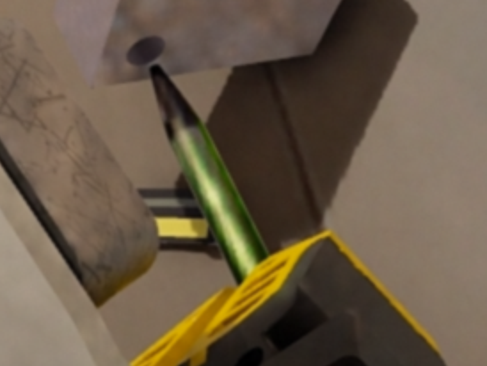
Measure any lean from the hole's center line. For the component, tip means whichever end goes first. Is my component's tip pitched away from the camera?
No.
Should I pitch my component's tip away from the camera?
Yes.
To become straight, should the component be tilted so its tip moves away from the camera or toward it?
It should be tilted so its tip moves away from the camera.
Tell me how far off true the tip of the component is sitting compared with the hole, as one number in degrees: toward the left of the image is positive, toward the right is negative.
-3°
